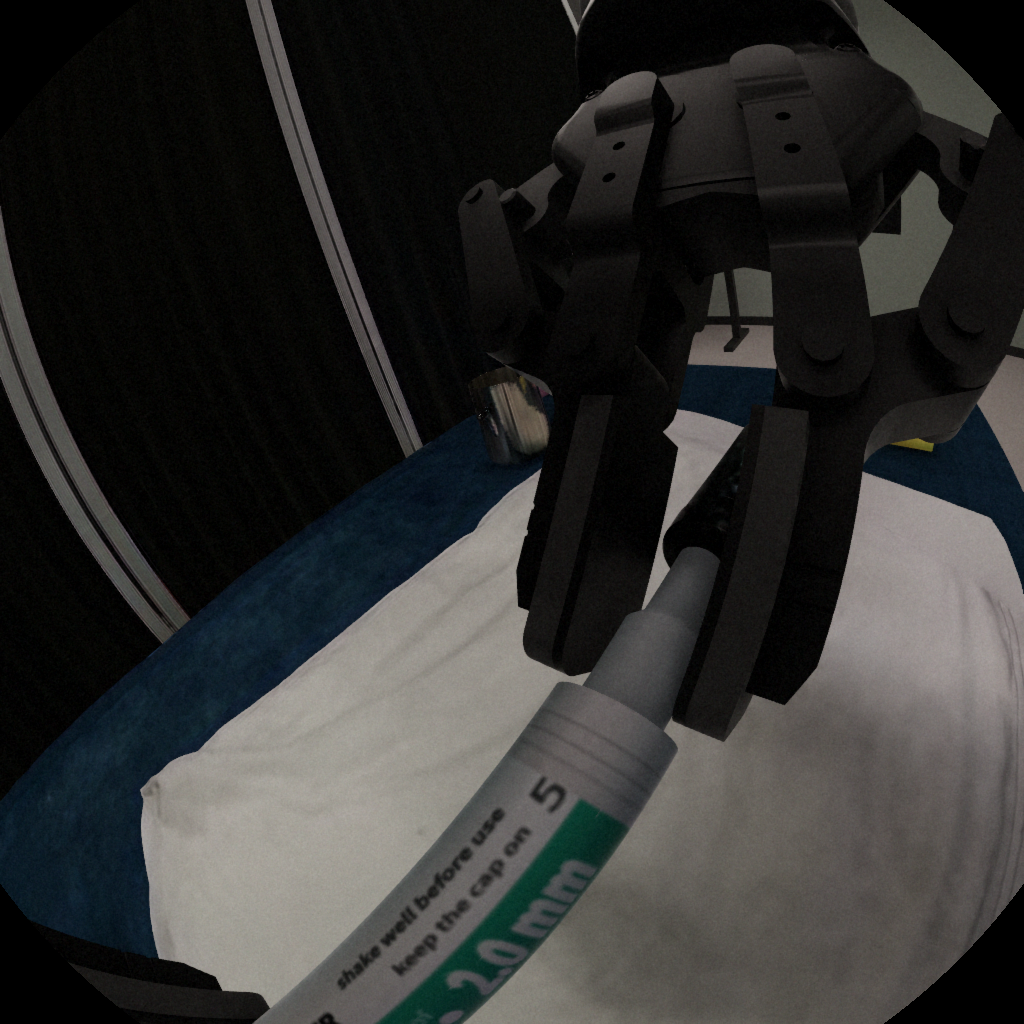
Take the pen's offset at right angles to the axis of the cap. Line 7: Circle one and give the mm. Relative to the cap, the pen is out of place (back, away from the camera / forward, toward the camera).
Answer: Forward, toward the camera, 8 mm

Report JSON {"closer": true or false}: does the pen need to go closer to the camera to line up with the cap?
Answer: {"closer": false}

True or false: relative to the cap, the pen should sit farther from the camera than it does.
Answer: True

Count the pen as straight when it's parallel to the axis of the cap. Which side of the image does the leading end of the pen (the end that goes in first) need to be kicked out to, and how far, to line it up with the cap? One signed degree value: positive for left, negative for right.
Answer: -3°

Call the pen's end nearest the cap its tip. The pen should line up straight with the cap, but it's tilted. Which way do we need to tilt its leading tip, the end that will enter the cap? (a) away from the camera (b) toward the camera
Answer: a

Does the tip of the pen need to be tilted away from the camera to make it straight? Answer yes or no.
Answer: yes

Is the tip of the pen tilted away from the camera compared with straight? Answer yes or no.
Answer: no
